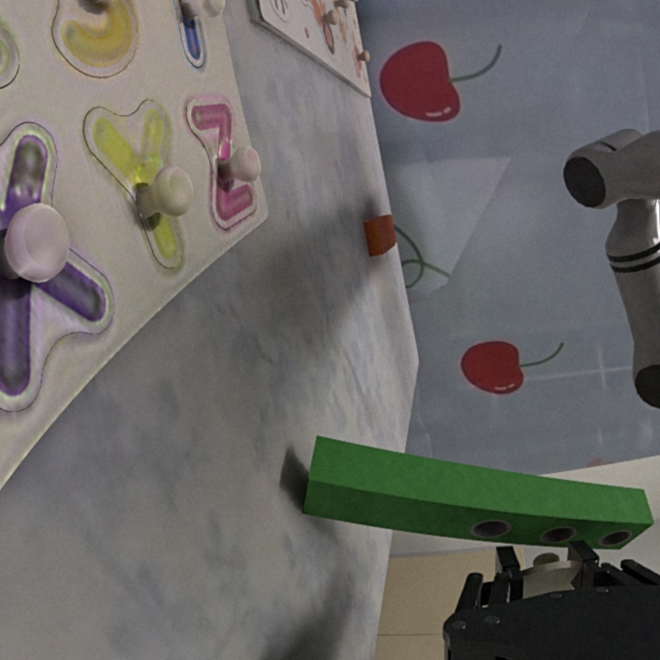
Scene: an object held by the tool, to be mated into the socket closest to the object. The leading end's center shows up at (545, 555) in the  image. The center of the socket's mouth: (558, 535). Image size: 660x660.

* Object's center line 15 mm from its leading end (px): (549, 585)
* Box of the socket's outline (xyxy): [542, 527, 574, 542]
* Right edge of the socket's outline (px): (574, 531)
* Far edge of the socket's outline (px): (558, 541)
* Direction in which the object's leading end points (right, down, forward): [-0.01, -0.67, 0.74]
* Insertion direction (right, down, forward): [-0.01, -0.67, 0.74]
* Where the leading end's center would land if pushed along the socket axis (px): (543, 540)
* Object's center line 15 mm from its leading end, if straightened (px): (549, 585)

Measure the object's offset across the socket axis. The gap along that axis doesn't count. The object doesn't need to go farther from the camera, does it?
No, it doesn't.

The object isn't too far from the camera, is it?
Yes, it is.

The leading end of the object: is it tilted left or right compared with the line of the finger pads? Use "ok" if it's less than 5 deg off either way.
ok
